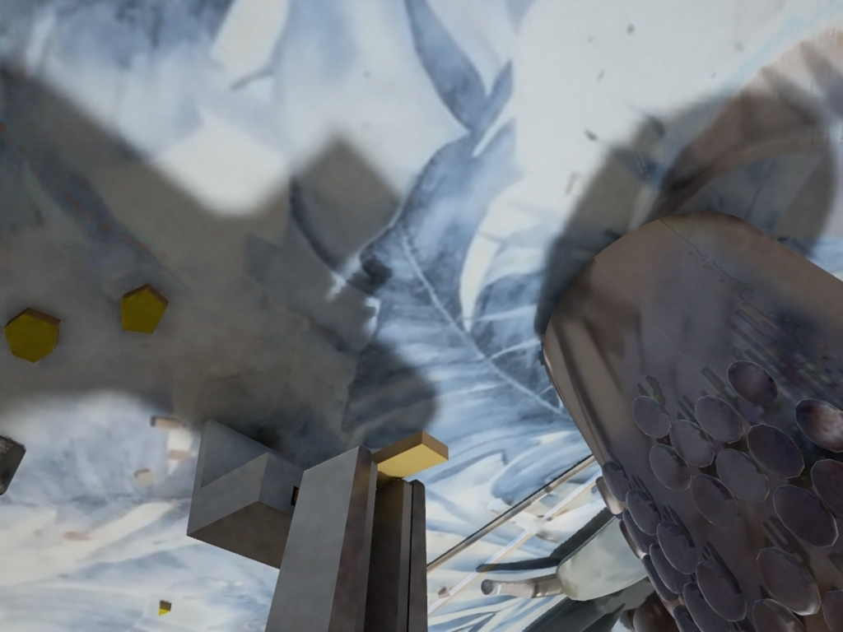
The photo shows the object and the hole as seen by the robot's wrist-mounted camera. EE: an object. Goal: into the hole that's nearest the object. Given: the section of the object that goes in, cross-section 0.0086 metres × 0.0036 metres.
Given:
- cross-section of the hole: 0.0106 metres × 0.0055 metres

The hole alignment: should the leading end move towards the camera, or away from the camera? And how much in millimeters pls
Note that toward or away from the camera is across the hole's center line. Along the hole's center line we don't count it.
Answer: 3.1 mm away
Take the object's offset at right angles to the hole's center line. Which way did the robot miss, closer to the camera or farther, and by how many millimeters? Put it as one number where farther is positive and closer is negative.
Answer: -3.1 mm
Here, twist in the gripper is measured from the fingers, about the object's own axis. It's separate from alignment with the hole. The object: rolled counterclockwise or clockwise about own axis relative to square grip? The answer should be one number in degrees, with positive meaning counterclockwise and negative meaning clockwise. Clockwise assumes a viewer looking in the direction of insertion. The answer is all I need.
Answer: +0.4
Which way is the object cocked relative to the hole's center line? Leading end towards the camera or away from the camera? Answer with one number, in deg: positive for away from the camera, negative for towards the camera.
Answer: +0.5
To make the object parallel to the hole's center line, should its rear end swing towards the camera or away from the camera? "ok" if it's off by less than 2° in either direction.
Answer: ok
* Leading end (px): (305, 501)
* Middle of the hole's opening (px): (306, 501)
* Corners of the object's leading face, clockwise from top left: (295, 490), (317, 500), (315, 513), (292, 503)
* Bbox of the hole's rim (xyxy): [290, 485, 322, 517]
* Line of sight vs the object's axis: 43.0°
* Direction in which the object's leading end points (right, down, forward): [-0.76, 0.44, 0.48]
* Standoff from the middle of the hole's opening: 2.7 mm
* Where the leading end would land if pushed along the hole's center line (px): (298, 504)
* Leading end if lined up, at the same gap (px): (313, 498)
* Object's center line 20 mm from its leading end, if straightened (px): (356, 478)
